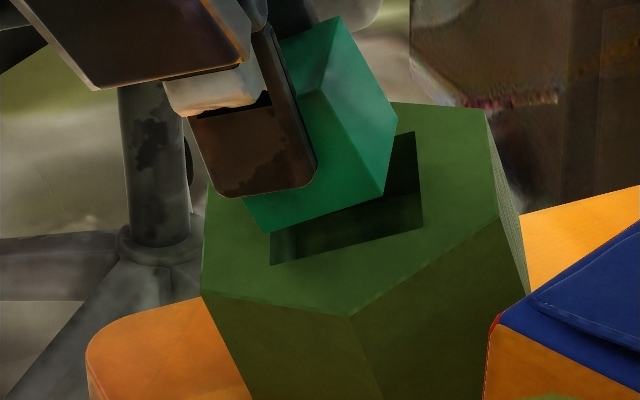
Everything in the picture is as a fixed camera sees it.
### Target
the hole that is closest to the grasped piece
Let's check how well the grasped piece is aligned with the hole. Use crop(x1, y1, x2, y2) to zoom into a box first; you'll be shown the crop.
crop(180, 10, 500, 330)
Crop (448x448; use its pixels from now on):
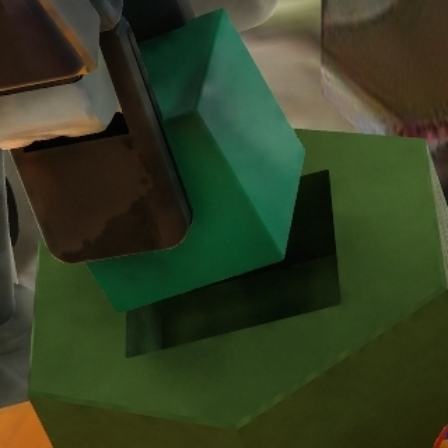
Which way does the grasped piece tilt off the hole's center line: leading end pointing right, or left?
right
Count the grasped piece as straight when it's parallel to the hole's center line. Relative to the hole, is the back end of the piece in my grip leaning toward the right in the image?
No
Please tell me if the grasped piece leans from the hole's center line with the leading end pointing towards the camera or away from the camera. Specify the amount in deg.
towards, 7°
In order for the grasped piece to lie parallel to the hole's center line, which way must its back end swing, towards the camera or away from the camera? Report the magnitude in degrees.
towards, 7°
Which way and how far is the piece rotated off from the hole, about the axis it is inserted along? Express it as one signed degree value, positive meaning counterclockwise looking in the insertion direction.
-8°
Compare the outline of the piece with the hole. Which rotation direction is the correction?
Counterclockwise
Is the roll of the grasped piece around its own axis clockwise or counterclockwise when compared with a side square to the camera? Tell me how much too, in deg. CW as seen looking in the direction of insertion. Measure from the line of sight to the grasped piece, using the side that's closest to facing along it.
clockwise, 25°
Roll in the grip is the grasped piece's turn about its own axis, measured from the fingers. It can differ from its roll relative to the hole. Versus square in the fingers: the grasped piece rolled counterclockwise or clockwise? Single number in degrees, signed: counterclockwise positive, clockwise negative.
-1
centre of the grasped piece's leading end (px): (213, 232)
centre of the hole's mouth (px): (229, 261)
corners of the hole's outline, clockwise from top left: (128, 221), (328, 168), (341, 304), (125, 359)
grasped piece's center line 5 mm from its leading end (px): (198, 208)
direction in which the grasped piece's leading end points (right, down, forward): [0.46, 0.74, 0.48]
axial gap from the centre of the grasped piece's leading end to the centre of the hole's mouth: 6.4 mm
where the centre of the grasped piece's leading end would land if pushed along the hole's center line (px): (225, 262)
